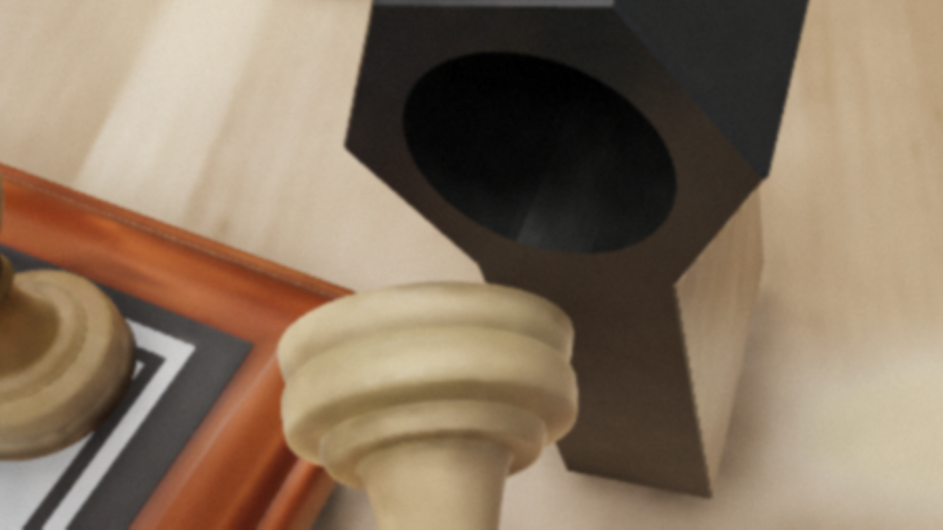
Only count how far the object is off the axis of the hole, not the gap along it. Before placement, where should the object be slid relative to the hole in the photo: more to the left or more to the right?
It should be slid more to the right.

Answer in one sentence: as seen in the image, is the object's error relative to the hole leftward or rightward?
Its error is leftward.

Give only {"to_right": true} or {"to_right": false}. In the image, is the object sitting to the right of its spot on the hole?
{"to_right": false}

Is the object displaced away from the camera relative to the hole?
Yes

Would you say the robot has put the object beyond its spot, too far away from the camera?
Yes

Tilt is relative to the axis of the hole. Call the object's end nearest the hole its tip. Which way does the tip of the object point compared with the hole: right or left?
Left

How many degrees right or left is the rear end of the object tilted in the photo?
25.4° right.

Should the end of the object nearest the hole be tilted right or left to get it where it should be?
right
